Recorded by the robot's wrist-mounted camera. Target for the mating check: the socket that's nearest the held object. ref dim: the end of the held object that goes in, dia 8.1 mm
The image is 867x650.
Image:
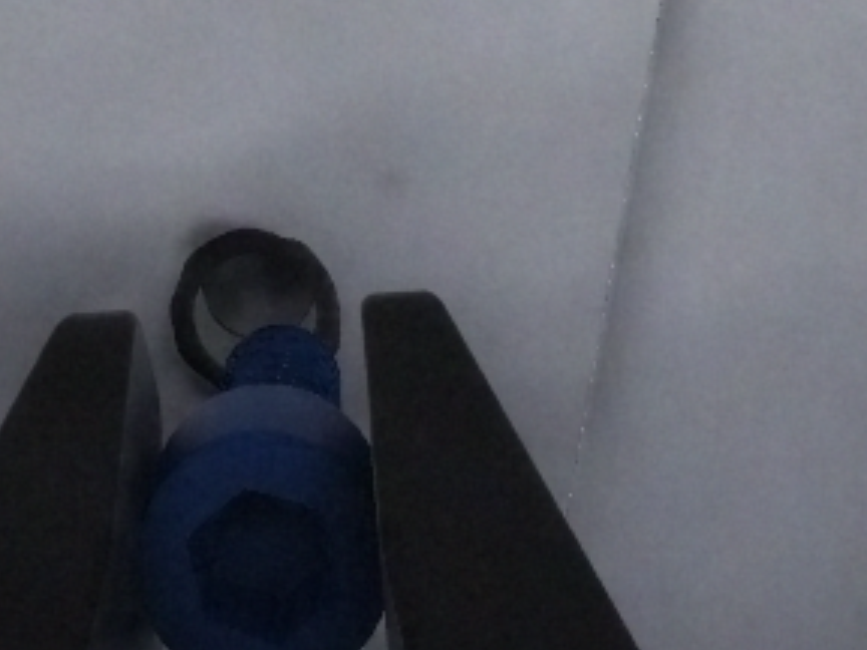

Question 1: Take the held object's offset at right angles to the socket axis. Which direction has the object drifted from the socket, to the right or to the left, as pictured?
It has drifted to the right.
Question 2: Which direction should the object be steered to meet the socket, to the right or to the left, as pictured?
It should be steered to the left.
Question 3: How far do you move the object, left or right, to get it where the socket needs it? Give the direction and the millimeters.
2 mm left
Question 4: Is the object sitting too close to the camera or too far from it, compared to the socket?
Too far
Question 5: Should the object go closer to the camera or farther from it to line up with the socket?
Closer
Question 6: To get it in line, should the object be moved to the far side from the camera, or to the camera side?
To the camera side, 4 mm.
